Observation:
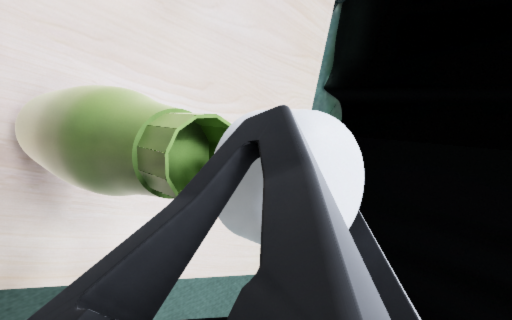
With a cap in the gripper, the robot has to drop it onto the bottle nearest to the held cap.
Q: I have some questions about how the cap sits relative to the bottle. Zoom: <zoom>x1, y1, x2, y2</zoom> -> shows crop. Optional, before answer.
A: <zoom>130, 20, 380, 270</zoom>
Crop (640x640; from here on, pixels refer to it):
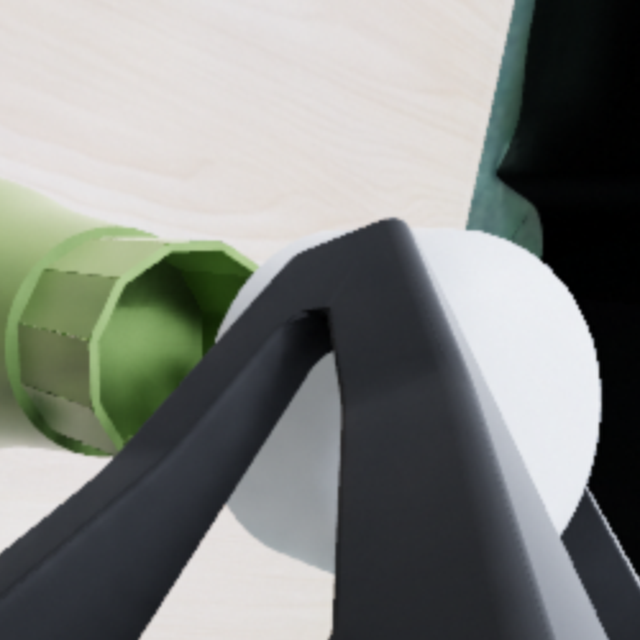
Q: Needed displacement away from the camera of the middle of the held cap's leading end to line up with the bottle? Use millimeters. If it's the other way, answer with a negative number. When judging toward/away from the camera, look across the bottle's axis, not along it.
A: -2.5
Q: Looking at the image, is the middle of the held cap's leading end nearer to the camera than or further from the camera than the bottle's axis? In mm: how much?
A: Further, 2.5 mm
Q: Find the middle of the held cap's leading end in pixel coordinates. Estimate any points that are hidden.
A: [338, 395]
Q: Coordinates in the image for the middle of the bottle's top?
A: [198, 360]
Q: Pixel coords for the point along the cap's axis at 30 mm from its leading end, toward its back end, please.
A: [529, 433]
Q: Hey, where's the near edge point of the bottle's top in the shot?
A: [90, 335]
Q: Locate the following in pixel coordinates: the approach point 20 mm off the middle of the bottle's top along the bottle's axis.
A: [279, 378]
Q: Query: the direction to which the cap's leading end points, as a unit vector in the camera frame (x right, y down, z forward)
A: [-0.67, -0.11, 0.73]
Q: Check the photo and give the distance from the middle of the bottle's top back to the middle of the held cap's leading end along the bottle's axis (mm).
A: 29.6 mm
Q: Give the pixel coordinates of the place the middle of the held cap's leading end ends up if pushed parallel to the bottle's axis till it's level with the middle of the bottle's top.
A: [211, 366]
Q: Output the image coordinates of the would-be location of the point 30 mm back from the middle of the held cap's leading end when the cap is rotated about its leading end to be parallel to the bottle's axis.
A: [527, 438]
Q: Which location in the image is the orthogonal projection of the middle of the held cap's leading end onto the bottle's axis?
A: [326, 389]
